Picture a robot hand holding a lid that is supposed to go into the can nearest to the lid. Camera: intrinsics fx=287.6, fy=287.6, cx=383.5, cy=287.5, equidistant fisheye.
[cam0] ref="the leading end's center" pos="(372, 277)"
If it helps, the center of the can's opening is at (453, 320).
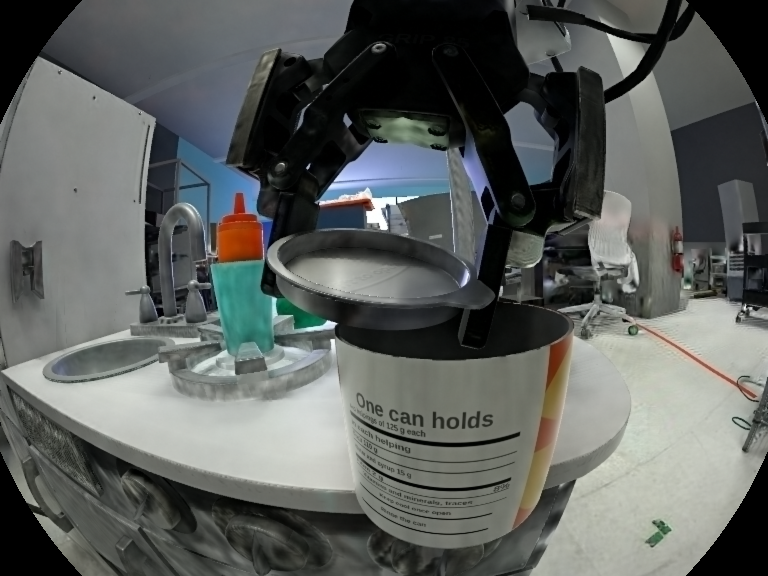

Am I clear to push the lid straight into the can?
No. Swing the lid's rear end 12 degrees left and 18 degrees to the far side, pivoting on its leading end. Shift the lid 23 mm right and 15 mm to the near side. Then guide it straight in.
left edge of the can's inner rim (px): (341, 325)
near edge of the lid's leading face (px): (350, 326)
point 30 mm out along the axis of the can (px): (448, 208)
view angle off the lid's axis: 68 degrees
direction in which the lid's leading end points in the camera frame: [-0.13, 0.90, 0.41]
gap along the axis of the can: 12 mm
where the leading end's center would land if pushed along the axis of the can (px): (374, 314)
